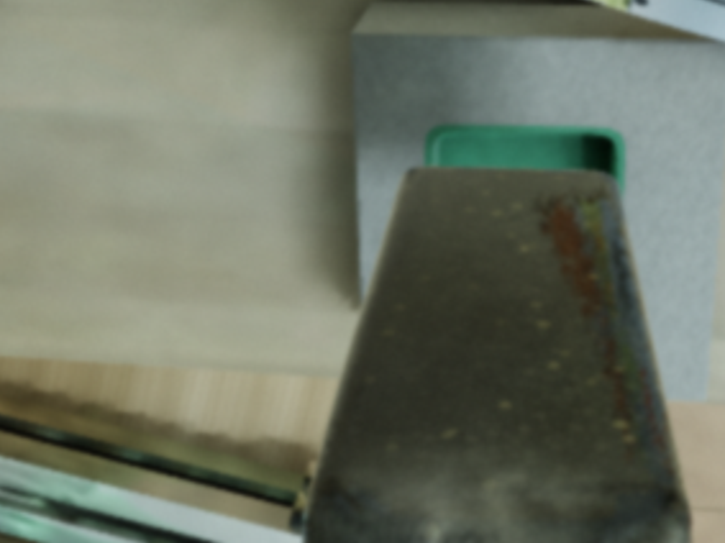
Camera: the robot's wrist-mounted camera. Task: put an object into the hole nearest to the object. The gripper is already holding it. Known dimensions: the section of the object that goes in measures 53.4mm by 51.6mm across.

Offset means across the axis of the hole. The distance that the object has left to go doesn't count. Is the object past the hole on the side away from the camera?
No

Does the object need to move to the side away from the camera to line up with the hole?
Yes

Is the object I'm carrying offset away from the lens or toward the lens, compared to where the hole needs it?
It's offset toward the lens.

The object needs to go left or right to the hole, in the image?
Right
